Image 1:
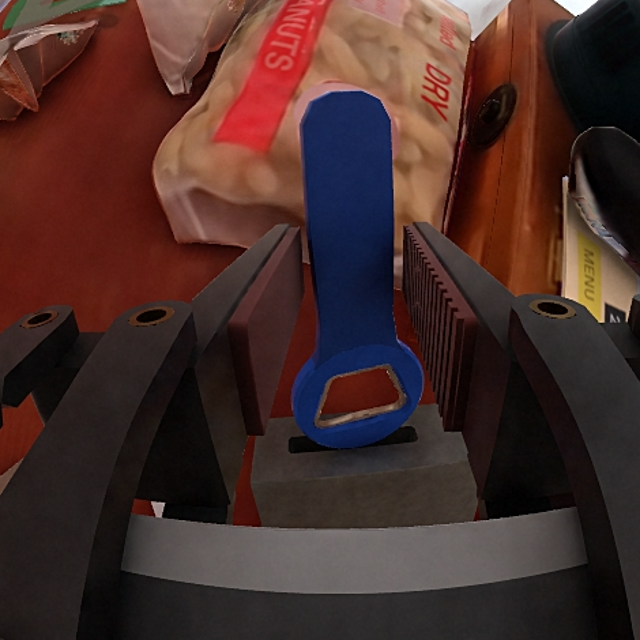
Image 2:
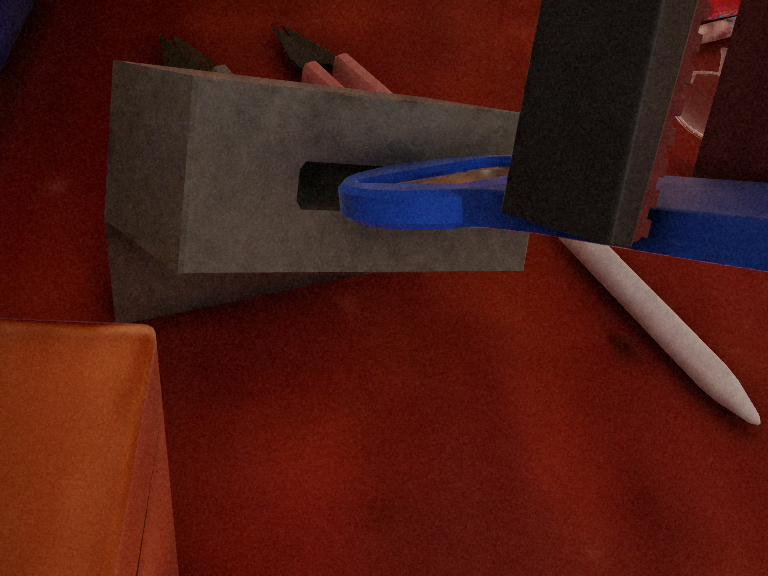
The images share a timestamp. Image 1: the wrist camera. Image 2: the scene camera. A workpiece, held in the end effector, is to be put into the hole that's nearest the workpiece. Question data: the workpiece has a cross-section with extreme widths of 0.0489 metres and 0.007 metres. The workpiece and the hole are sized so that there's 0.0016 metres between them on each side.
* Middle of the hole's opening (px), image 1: (352, 440)
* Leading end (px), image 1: (361, 441)
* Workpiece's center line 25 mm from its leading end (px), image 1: (359, 394)
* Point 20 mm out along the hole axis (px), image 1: (351, 399)
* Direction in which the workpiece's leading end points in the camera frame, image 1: [0.04, 0.86, 0.50]
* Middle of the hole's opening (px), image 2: (402, 190)
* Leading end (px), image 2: (393, 180)
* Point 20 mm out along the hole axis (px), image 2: (454, 207)
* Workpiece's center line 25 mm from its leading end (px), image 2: (463, 188)
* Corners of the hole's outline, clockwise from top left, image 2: (300, 160), (496, 174), (490, 216), (295, 209)
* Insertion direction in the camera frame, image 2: [-0.52, -0.26, 0.82]
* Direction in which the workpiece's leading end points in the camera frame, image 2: [-0.55, -0.16, 0.82]
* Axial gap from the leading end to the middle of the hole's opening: 1 mm
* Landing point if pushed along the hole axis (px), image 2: (391, 179)
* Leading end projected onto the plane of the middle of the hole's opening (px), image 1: (361, 442)
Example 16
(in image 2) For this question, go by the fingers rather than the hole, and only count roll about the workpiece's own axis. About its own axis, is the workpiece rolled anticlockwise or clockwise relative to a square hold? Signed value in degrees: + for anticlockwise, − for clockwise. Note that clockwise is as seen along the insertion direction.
17
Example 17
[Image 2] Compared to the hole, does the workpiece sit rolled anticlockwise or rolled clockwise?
Anticlockwise
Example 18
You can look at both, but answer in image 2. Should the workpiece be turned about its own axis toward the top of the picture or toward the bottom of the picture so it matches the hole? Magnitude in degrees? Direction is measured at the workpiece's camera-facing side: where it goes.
11° up
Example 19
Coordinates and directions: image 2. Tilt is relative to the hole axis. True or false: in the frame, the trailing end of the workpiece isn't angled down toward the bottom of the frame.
True
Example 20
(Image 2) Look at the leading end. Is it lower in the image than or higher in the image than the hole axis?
Higher
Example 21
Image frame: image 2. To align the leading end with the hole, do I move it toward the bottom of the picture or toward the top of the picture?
Down
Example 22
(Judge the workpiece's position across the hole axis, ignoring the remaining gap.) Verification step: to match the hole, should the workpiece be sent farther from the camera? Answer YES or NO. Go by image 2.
YES
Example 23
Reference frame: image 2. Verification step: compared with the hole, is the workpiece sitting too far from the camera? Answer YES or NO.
NO
